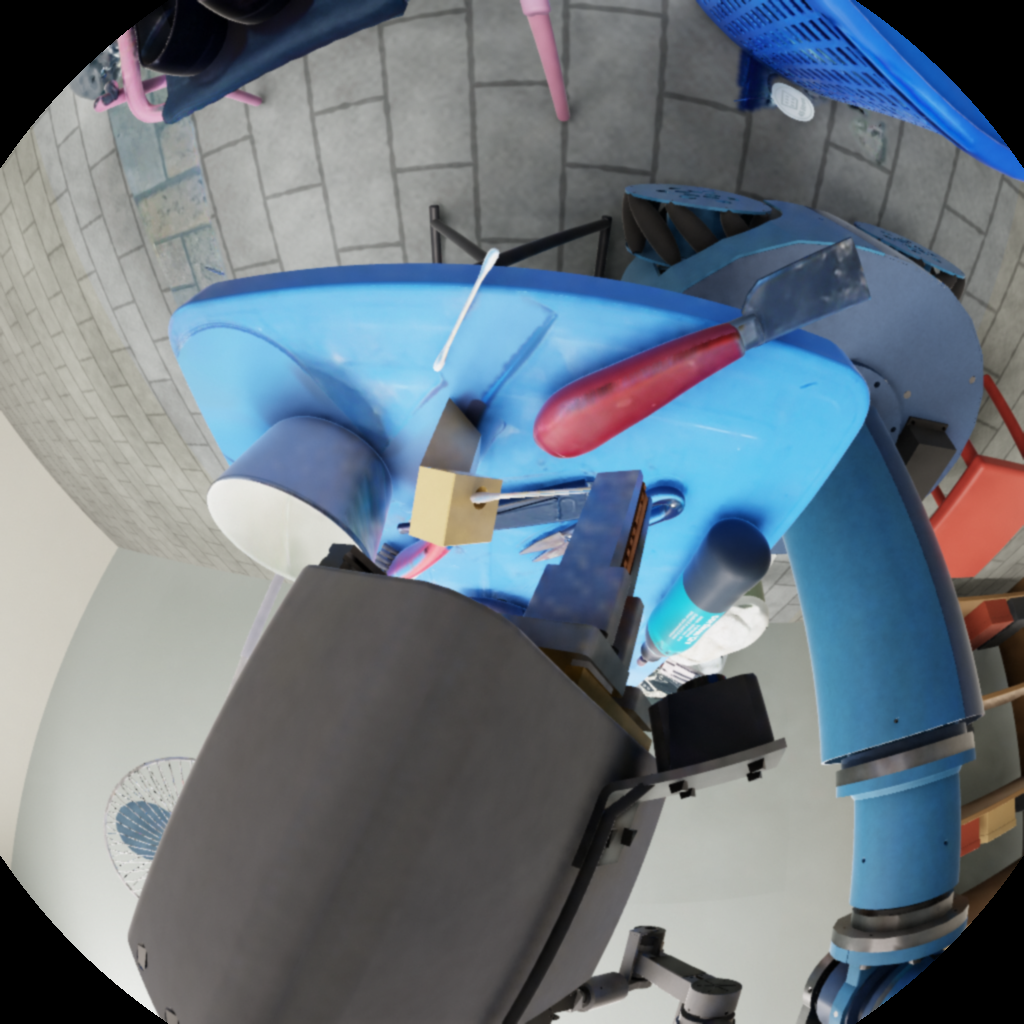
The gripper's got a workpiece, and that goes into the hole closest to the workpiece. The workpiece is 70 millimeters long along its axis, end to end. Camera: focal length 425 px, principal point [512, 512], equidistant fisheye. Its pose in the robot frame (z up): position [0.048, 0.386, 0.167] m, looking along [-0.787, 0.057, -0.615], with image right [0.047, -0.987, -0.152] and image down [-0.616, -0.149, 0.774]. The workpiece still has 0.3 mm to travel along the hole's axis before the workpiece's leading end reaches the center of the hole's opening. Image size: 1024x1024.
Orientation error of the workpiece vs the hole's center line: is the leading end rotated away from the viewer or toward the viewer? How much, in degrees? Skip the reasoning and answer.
3° away
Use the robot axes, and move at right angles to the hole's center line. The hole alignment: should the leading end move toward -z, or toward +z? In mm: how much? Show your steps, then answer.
Move toward the bottom of the picture ≈ -1.1 mm, along [-0.62, 0.10, 0.78]
Move away from the viewer ≈ 7.0 mm, along [-0.72, -0.46, -0.51]
z: -1.1 × 0.78 + 7.0 × -0.51 = -4.4 mm
Final answer: 4.4 mm -z
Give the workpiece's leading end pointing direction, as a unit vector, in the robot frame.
[-0.50, 0.85, -0.18]
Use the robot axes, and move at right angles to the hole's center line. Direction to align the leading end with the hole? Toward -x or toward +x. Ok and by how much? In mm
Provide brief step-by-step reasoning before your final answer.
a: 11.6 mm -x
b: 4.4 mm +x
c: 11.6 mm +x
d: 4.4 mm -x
Move toward the bottom of the picture ≈ -1.1 mm, along [-0.62, 0.10, 0.78]
Move away from the viewer ≈ 7.0 mm, along [-0.72, -0.46, -0.51]
x: -1.1 × -0.62 + 7.0 × -0.72 = -4.4 mm
Final answer: d
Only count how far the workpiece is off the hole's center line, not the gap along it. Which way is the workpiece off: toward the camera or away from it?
Toward the camera, 7.0 mm.
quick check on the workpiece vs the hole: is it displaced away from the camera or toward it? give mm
toward the camera, 7.0 mm
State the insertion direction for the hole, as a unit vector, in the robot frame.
[-0.31, 0.88, -0.35]
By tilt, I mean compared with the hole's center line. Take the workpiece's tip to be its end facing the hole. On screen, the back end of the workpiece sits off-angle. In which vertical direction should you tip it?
Down
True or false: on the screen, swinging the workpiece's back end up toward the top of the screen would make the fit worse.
True
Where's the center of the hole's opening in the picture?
[480, 498]
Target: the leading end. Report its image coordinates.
[471, 498]
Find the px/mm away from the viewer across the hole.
1.3
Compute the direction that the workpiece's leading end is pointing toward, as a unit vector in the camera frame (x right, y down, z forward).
[-0.84, 0.04, 0.55]
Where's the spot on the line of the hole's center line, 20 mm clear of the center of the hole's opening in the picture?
[519, 507]
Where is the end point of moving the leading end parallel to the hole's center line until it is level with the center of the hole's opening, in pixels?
[470, 498]
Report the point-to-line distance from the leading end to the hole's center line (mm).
7.1
